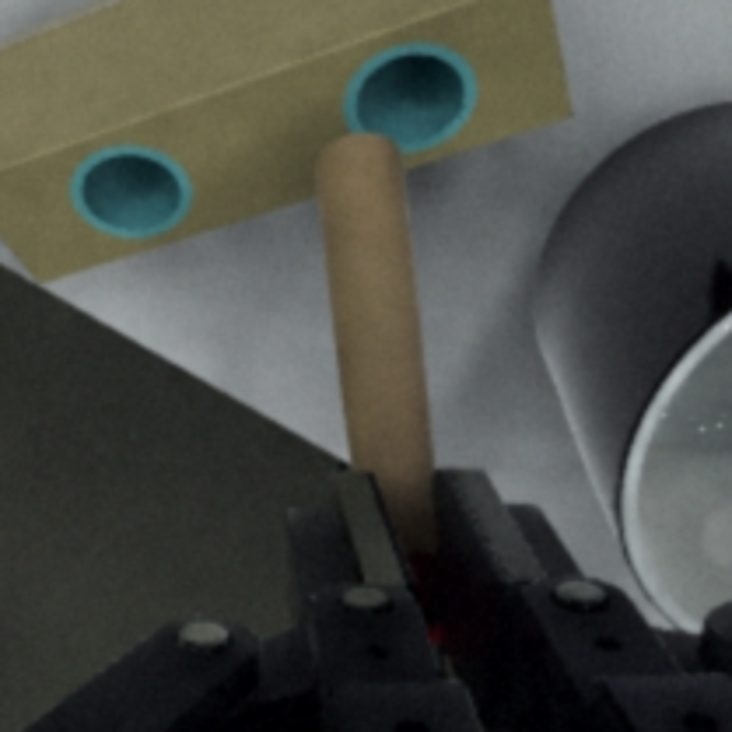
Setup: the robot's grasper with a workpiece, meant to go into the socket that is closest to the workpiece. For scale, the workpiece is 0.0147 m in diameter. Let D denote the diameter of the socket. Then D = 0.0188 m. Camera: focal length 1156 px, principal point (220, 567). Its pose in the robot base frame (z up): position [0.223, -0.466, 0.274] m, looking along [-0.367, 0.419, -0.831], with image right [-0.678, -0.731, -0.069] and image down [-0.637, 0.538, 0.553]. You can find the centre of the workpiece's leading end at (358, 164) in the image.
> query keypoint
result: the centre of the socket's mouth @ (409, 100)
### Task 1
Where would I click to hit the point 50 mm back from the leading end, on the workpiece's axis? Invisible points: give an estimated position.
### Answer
(388, 425)
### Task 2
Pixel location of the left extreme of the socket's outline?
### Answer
(356, 110)
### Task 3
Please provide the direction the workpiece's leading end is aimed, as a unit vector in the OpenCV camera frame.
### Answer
[-0.04, -0.92, 0.38]
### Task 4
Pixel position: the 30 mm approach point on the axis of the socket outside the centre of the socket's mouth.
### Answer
(425, 228)
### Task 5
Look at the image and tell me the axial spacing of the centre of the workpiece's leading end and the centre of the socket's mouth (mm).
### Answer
16 mm
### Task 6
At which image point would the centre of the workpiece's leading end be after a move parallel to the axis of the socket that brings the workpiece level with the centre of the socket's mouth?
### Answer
(353, 101)
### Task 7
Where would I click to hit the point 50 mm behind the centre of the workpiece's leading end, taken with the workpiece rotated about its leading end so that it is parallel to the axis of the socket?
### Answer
(380, 406)
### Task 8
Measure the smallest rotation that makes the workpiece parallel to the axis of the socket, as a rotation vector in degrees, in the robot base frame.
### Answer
[3, 6, -1]
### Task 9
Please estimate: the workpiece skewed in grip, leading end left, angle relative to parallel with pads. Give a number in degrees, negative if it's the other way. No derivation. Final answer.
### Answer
1
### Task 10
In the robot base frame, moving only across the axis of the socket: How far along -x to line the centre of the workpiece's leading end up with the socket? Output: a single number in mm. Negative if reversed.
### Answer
7
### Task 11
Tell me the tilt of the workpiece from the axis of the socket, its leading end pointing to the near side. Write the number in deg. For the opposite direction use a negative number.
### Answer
6
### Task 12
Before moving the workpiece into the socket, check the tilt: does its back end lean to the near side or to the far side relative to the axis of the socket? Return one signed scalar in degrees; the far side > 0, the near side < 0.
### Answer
6
